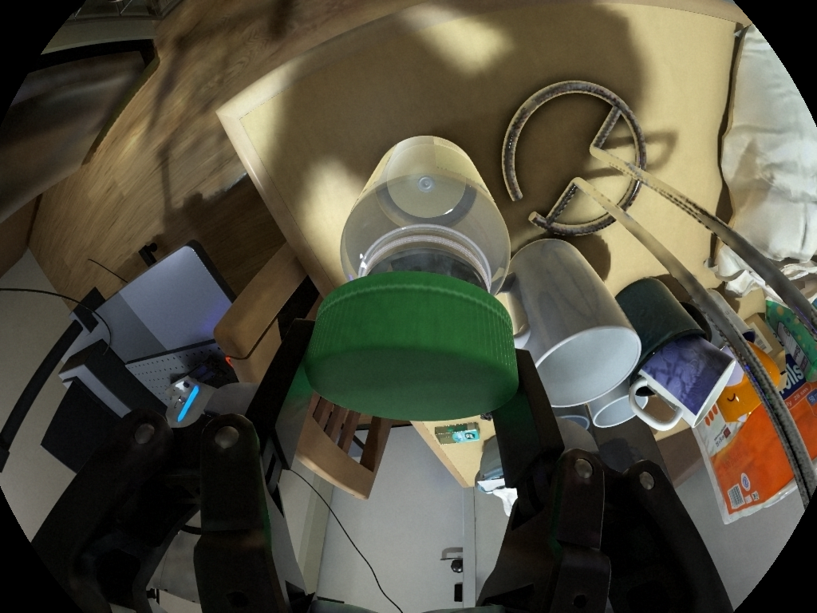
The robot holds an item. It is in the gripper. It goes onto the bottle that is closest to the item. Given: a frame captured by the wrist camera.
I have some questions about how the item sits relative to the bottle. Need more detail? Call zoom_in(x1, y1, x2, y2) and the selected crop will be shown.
zoom_in(250, 130, 580, 460)
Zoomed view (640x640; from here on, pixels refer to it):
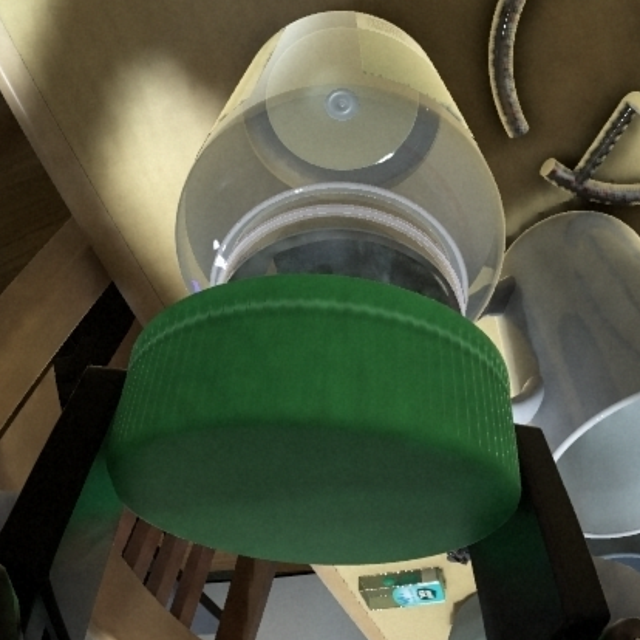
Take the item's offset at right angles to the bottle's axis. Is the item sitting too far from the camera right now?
No
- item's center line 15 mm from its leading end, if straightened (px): [313, 477]
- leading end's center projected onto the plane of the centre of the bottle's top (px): [323, 309]
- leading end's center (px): [318, 400]
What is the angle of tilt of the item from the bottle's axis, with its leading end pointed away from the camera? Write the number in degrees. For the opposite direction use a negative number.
-14
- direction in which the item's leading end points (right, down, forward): [0.07, -0.81, 0.58]
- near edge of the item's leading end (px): [318, 272]
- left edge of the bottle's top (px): [212, 334]
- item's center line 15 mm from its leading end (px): [311, 490]
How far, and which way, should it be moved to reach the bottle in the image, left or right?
3.0 mm right
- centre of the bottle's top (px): [338, 339]
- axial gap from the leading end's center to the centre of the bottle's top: 23.3 mm
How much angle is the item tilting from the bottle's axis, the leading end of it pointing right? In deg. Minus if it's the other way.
+1
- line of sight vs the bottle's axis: 40°
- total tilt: 14°
